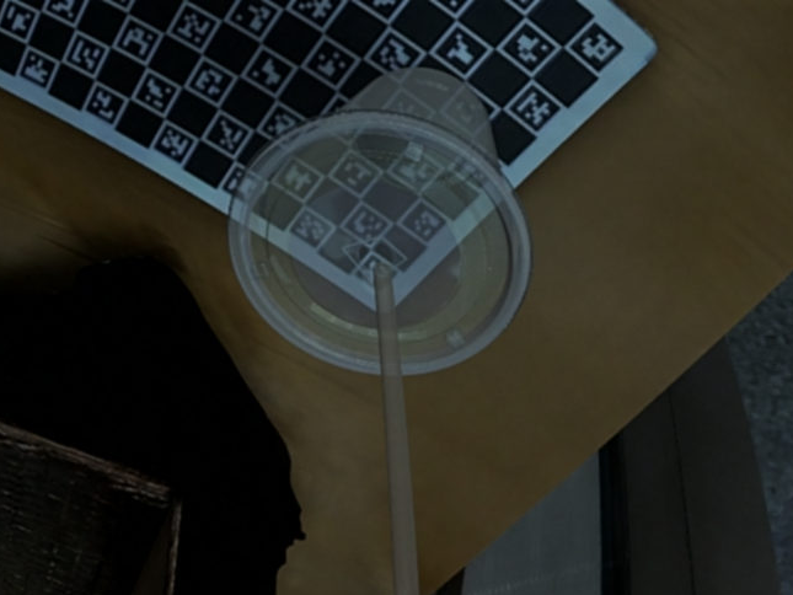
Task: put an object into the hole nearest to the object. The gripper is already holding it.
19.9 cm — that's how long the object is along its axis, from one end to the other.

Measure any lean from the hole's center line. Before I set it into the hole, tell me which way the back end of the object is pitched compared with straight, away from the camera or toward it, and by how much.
Away from the camera by 5°
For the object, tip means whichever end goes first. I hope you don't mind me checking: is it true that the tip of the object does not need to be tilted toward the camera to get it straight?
Yes
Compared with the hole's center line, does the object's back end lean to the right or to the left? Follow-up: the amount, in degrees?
13° right
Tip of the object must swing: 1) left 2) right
2
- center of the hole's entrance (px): (371, 259)
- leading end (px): (381, 269)
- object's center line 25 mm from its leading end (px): (386, 319)
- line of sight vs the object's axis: 39°
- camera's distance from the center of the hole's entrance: 26.6 cm
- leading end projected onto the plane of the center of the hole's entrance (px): (383, 264)
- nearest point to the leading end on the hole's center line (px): (370, 263)
